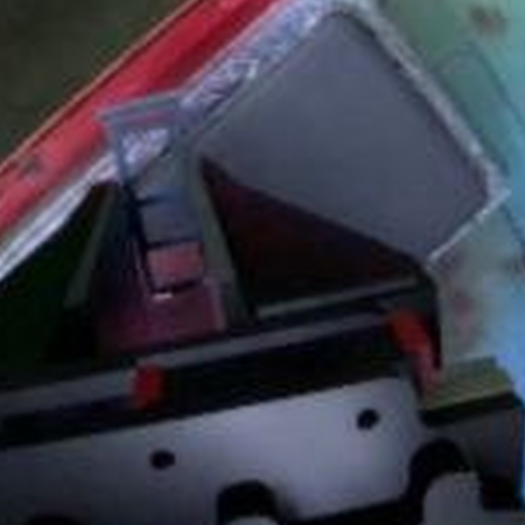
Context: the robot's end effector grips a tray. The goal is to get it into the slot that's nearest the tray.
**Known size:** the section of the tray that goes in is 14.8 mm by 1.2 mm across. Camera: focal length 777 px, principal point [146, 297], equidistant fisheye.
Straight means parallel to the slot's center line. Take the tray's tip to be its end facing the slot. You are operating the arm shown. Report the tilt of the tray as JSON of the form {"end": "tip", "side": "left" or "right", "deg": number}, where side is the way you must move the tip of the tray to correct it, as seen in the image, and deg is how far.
{"end": "tip", "side": "right", "deg": 6}
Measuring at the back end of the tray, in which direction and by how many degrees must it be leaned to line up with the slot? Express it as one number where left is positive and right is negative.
+6°
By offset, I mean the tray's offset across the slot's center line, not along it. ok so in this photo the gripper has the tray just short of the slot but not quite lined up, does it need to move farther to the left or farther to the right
farther to the right
